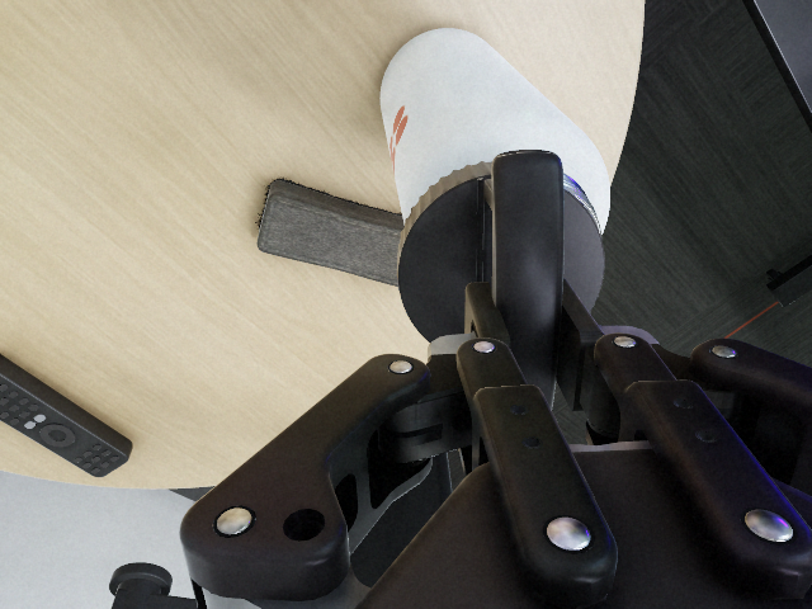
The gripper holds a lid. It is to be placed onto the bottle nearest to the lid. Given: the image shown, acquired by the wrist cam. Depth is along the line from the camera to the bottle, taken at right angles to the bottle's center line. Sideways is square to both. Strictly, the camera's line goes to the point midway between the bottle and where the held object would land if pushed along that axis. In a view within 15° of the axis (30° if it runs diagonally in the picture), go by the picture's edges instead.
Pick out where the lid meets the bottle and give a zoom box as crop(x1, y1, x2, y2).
crop(230, 40, 610, 420)
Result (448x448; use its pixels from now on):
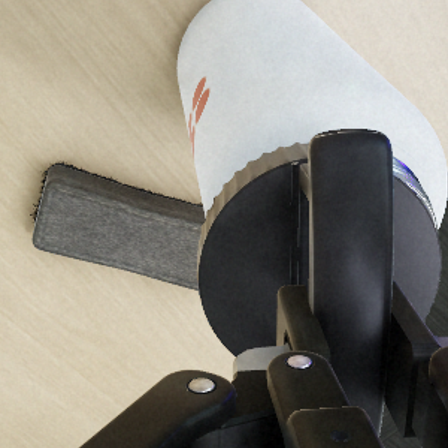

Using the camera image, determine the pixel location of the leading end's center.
(308, 252)

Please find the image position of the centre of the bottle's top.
(353, 253)

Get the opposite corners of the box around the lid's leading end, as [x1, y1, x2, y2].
[198, 140, 419, 350]

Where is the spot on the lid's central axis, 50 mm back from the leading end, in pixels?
(338, 324)

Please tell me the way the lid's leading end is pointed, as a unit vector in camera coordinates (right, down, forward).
[-0.01, -0.42, 0.91]

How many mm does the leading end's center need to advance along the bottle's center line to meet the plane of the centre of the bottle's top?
12.7 mm

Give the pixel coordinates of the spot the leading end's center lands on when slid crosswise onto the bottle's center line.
(364, 273)

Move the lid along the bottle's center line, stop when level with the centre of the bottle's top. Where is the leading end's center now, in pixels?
(300, 233)

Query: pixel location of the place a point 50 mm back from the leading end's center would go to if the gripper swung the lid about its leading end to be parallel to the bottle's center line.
(352, 352)

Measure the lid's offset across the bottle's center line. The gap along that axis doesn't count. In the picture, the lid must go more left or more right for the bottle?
More right

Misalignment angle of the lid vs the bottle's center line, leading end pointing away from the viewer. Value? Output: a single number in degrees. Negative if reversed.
10

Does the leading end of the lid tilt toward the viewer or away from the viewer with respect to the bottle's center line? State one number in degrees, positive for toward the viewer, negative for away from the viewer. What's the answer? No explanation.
-10

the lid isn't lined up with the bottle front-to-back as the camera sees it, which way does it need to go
back, away from the camera

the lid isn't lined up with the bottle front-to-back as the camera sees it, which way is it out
forward, toward the camera
